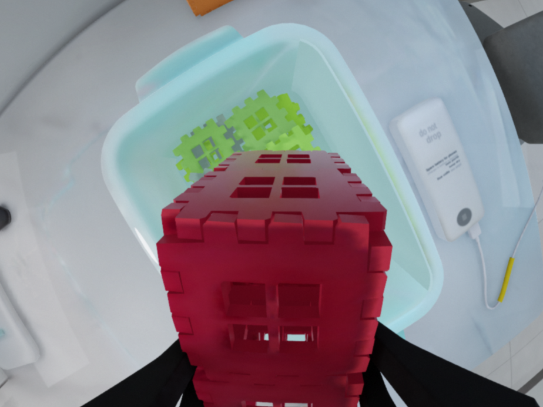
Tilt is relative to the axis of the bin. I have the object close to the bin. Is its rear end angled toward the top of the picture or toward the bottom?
Bottom
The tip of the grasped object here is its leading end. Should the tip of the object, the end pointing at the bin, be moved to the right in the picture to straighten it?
No
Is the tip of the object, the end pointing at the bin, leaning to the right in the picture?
Yes
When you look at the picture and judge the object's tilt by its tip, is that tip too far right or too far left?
The tip is too far right.
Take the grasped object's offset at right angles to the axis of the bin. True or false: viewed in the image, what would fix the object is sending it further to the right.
False
